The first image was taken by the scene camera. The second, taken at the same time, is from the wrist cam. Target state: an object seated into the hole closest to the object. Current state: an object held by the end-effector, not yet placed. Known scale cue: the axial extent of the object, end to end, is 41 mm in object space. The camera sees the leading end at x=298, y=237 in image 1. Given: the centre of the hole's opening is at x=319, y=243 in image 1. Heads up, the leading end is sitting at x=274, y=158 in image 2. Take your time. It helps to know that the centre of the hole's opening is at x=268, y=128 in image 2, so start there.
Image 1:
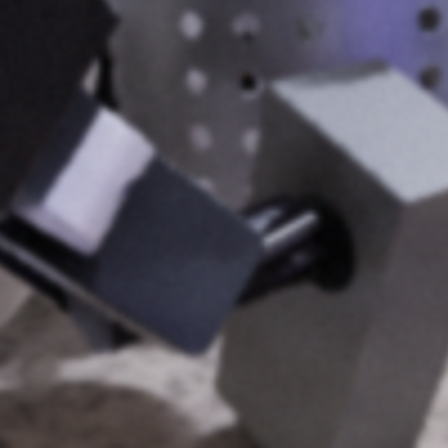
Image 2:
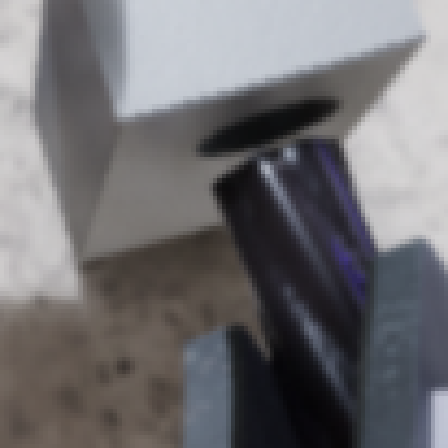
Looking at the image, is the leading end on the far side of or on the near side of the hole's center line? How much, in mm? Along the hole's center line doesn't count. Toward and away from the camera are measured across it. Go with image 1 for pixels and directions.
near side, 1 mm
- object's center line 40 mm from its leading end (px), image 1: x=89, y=307
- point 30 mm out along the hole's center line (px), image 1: x=171, y=294
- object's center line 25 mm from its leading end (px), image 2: x=342, y=352
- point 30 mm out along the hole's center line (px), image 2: x=349, y=357
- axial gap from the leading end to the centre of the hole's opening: 4 mm
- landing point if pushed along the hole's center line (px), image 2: x=263, y=126
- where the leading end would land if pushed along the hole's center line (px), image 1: x=318, y=230

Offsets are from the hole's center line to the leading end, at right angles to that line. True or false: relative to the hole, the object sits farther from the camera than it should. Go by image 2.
False
